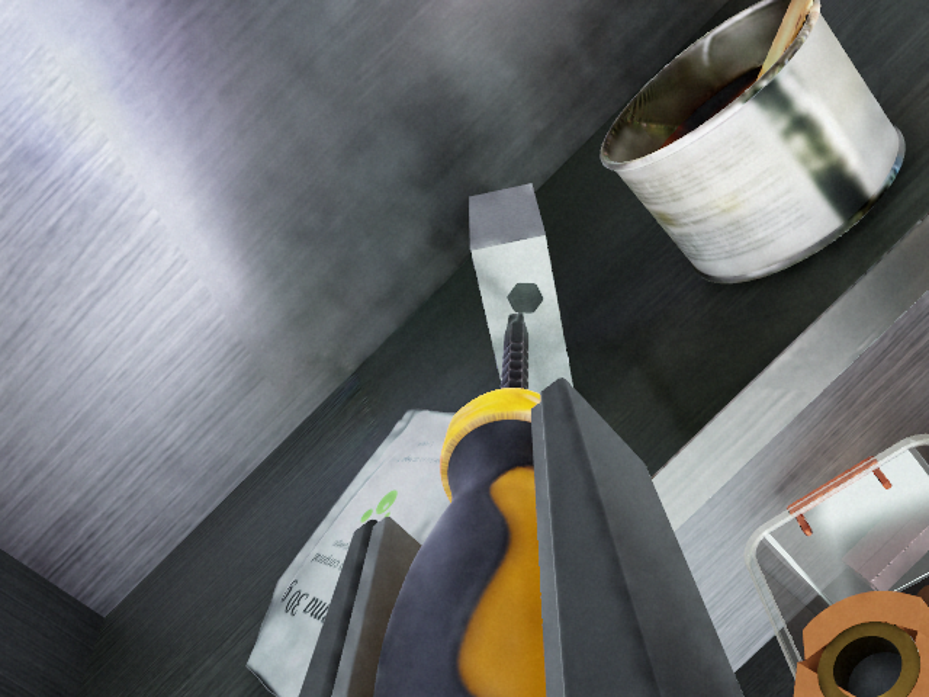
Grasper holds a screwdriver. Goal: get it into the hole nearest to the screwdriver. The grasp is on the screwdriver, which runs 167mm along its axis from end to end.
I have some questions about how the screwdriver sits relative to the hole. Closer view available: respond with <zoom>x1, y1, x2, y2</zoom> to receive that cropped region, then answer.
<zoom>440, 260, 590, 410</zoom>
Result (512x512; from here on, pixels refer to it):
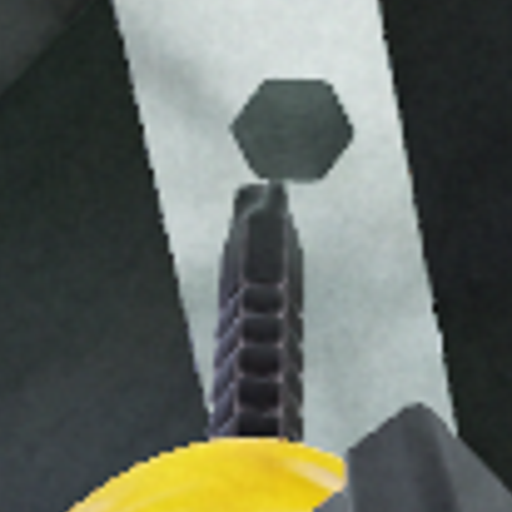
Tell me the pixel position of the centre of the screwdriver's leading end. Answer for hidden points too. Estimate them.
(265, 187)
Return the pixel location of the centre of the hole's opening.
(292, 130)
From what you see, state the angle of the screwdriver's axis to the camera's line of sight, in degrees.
21°
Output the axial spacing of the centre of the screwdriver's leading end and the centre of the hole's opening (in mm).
4.7 mm
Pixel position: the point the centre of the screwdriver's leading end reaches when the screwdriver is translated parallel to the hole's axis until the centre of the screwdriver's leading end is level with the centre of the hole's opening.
(261, 162)
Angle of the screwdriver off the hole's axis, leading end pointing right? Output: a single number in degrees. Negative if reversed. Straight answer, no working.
+3
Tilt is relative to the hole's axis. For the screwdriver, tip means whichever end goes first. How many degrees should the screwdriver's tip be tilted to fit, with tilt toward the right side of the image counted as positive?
-3°
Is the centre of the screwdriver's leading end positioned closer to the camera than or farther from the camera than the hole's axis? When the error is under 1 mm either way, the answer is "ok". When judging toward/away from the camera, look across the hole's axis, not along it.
farther
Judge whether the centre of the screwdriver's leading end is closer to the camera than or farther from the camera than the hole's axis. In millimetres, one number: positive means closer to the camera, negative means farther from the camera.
-2.3
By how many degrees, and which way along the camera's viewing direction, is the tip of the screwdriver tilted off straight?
5° away from the camera
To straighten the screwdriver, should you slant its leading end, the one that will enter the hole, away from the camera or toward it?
toward
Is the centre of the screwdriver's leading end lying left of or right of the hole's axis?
left
